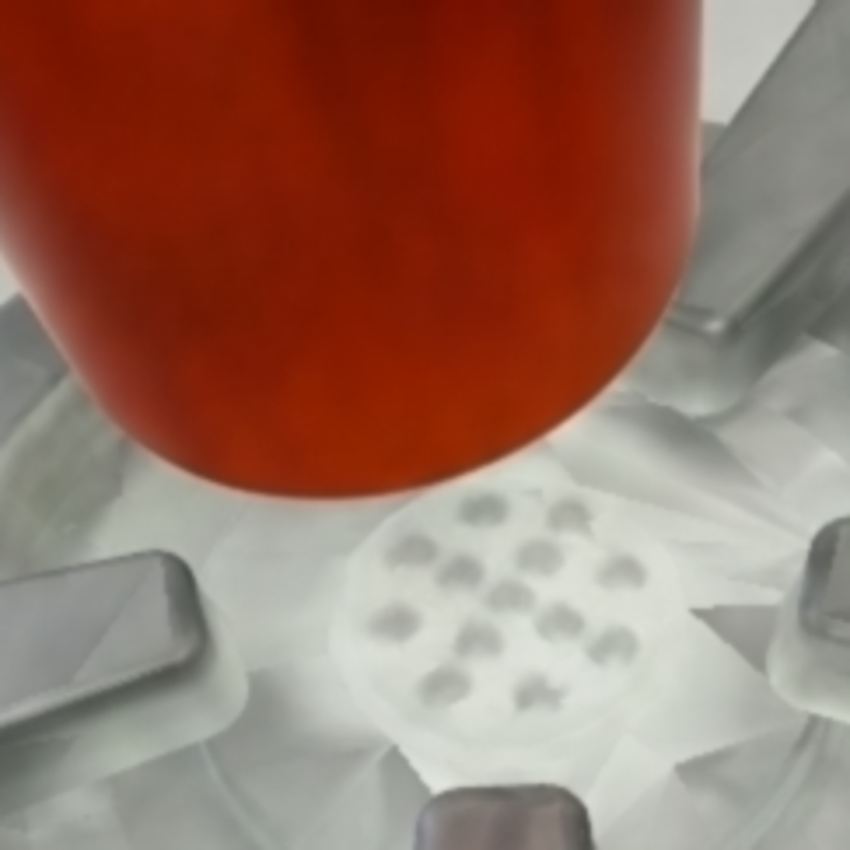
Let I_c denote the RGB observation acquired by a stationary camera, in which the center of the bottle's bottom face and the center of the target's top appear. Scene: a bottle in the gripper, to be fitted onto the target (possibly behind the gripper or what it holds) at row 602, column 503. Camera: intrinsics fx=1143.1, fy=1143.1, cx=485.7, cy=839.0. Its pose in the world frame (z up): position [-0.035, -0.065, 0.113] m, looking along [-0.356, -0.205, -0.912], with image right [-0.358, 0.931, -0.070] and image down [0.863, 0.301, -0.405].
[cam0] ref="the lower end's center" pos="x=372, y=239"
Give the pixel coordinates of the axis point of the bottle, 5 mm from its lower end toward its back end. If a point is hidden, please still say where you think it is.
x=350, y=160
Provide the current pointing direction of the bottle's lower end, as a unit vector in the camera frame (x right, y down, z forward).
[0.14, 0.32, 0.94]
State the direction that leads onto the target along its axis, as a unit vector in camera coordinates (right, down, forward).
[0.07, 0.41, 0.91]
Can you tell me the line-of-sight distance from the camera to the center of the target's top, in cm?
9.8 cm
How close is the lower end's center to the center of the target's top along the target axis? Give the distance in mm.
35.7 mm
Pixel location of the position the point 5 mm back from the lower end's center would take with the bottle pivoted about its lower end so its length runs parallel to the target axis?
x=357, y=154
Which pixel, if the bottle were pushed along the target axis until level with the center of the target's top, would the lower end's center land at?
x=440, y=613
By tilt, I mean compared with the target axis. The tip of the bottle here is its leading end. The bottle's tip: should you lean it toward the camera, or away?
toward
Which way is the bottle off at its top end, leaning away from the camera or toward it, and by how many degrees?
Toward the camera, 5°
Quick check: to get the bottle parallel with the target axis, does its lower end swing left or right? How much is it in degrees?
4° left
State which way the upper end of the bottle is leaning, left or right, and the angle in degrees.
Left, 4 degrees
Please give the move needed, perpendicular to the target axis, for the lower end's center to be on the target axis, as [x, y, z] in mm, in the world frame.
[-2.8, 4.7, 0.0]
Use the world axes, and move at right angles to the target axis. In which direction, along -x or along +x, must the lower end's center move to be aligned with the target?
-x
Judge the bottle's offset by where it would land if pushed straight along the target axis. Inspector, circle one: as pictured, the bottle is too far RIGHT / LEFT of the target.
Left
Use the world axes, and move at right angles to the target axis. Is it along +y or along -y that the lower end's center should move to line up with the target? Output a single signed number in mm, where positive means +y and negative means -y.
4.7
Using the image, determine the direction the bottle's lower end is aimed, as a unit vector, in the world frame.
[-0.11, 0.03, -0.99]
